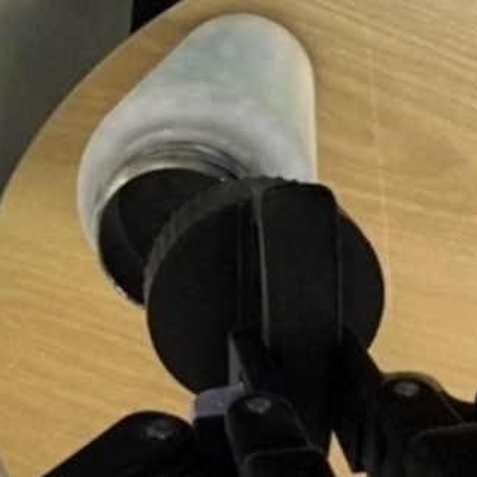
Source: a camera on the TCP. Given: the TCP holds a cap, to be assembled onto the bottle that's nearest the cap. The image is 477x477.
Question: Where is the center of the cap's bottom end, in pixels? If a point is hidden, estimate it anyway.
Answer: (257, 282)
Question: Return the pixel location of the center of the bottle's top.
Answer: (177, 246)
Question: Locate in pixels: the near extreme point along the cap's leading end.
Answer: (285, 175)
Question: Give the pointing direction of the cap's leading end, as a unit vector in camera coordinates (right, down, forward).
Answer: [-0.10, -0.17, 0.98]
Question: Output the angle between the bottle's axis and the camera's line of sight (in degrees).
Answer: 28.2
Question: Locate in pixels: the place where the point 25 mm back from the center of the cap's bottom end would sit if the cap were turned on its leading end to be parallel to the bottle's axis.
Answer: (250, 325)
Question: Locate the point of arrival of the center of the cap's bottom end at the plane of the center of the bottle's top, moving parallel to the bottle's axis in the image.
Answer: (260, 265)
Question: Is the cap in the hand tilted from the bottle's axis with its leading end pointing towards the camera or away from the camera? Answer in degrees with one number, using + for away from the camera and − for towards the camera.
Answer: 8.1
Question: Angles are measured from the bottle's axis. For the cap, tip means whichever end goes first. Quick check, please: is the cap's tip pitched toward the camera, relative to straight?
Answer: No
